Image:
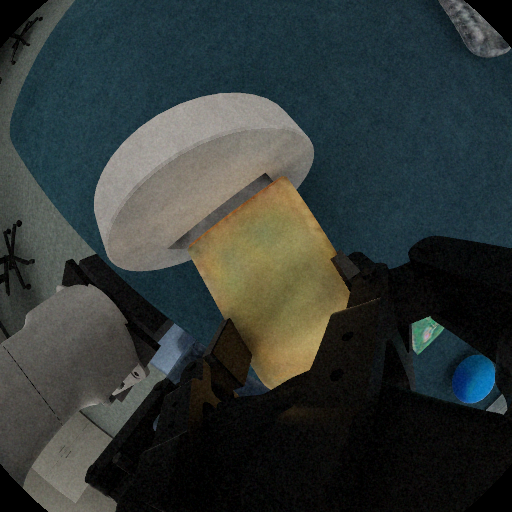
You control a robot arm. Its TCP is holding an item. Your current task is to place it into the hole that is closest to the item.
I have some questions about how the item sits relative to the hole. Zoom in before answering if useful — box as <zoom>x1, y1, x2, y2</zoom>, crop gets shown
<zoom>110, 110, 420, 420</zoom>
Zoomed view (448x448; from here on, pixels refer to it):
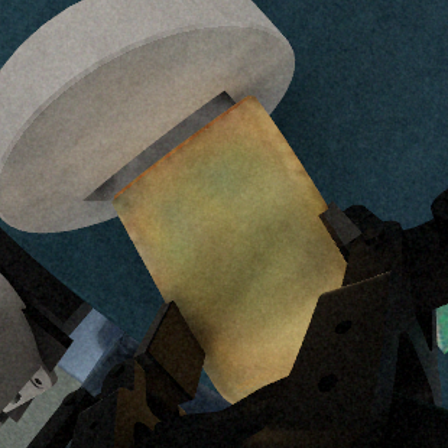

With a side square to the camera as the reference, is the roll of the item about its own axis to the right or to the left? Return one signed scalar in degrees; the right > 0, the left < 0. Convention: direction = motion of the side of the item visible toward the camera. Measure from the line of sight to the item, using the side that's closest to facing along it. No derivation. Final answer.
-14

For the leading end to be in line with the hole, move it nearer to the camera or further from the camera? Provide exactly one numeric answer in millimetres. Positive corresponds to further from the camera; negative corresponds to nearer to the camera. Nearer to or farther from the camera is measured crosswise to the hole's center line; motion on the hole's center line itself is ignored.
-3

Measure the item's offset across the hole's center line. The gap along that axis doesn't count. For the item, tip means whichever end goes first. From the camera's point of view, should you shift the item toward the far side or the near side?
The near side

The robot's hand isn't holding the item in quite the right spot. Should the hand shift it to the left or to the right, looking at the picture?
It should shift it to the left.
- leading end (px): (182, 147)
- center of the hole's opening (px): (157, 152)
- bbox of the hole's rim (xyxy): [81, 90, 238, 201]
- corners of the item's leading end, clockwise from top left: (110, 194), (249, 90), (256, 102), (130, 194)
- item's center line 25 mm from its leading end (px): (216, 202)
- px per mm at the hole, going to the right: 2.7
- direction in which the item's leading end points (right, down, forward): [-0.52, -0.85, 0.12]
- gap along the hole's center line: 2 mm
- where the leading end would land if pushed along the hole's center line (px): (179, 142)
